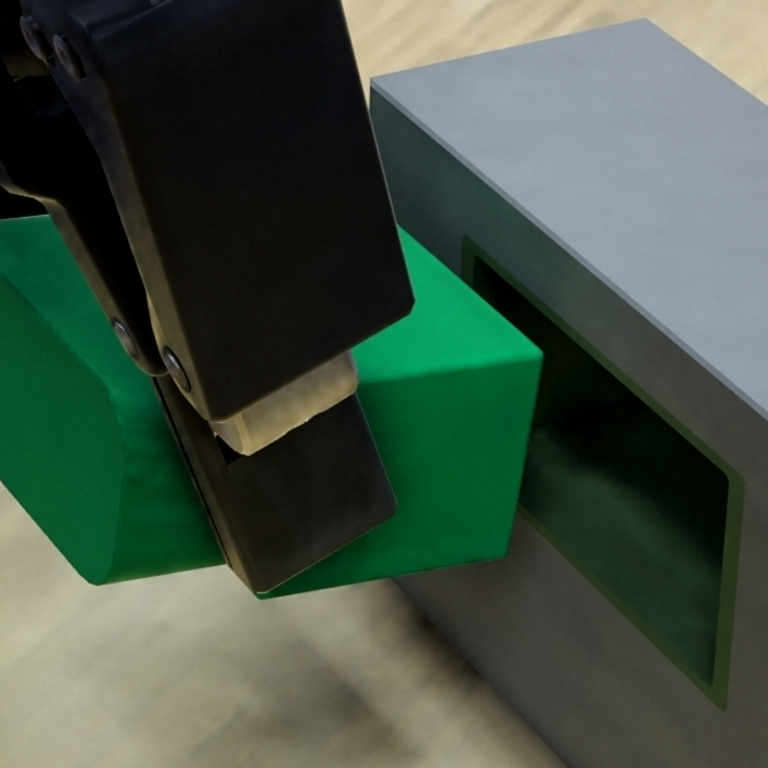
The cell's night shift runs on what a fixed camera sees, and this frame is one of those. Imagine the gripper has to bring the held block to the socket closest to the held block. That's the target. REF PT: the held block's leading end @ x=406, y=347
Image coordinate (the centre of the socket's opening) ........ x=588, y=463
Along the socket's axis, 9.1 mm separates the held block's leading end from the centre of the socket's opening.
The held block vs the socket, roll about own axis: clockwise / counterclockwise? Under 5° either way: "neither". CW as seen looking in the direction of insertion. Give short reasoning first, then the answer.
Across its leading end, its midline runs from x=390, y=446 to x=423, y=245
Matched to the socket, that would run from x=391, y=447 to x=422, y=244
So it's rolled about 1° clockwise
Answer: neither

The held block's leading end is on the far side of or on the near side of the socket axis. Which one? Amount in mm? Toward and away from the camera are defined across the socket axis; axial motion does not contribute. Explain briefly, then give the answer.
Leading end at x=406, y=347, socket at x=588, y=463
Gap along the axis ≈ 9.1 mm
Pushed straight in, it lands at x=464, y=332
Its miss has a component of 86.7 px to the far side
Scale that way ≈ 3.31 px/mm
Offset = 86.7 / 3.31 = 26.2 mm
Answer: Far side, 26.2 mm

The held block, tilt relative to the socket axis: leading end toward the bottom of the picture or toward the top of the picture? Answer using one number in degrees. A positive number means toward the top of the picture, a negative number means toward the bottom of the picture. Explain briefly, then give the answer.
Leading end at x=406, y=347
50 mm back along its center line: x=77, y=392
If it were straight, that would be at x=72, y=432
The difference has a component of 36.0 px toward the top of the picture
At about 7.64 px/mm, that's 36.0 / 7.64 = 4.7 mm
Its rear end leans asin(4.7 / 50) = 5° that way, so its leading end points toward the bottom of the picture
Answer: -5

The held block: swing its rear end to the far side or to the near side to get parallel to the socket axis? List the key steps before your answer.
If it were straight, the held block would be seen about 65° from end-on
It's seen about 60° from end-on
Its rear end leans 65 - 60 = 5° to the near side, so its leading end points to the far side
Answer: Far side
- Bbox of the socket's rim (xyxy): [467, 252, 729, 690]
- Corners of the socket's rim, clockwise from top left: x=473, y=252, x=729, y=477, x=712, y=690, x=467, y=452
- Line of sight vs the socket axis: 63°
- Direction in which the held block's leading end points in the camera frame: [0.86, -0.13, 0.49]
